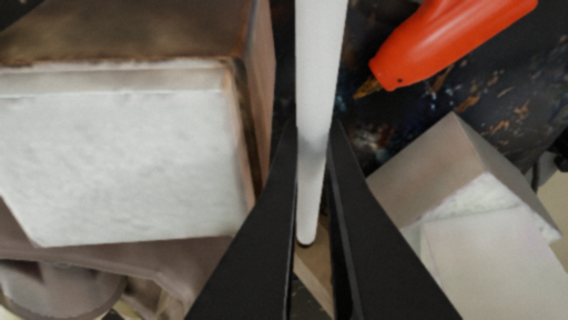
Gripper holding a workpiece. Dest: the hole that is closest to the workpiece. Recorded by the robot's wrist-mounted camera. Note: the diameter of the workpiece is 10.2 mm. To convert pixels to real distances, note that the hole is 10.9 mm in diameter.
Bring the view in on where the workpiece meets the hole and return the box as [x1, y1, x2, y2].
[240, 170, 360, 290]
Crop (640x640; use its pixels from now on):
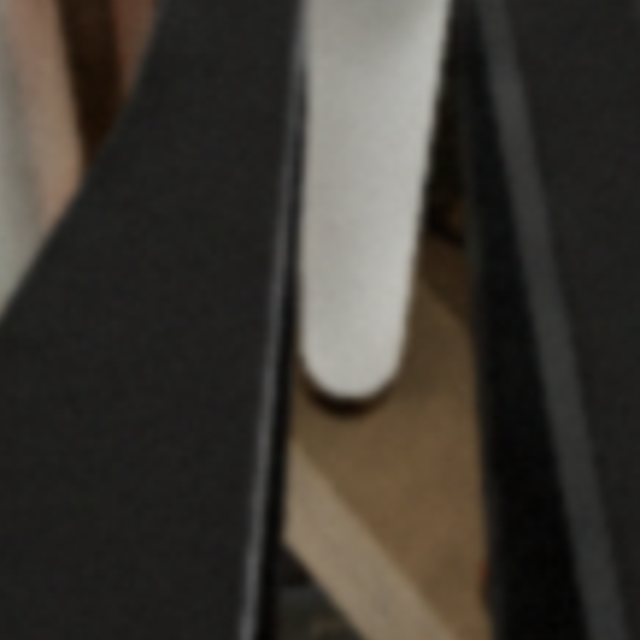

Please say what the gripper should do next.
Swing the workpiece's back end 3° right and 3° toward the bottom of the picture, pivoting on its leading end. Then slide it straight in.
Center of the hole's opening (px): [347, 368]
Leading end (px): [351, 350]
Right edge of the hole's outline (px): [397, 368]
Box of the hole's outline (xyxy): [297, 318, 397, 419]
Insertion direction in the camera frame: [-0.02, 0.38, 0.93]
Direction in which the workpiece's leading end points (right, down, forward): [0.03, 0.42, 0.91]
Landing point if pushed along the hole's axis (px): [345, 369]
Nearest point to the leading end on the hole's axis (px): [353, 349]
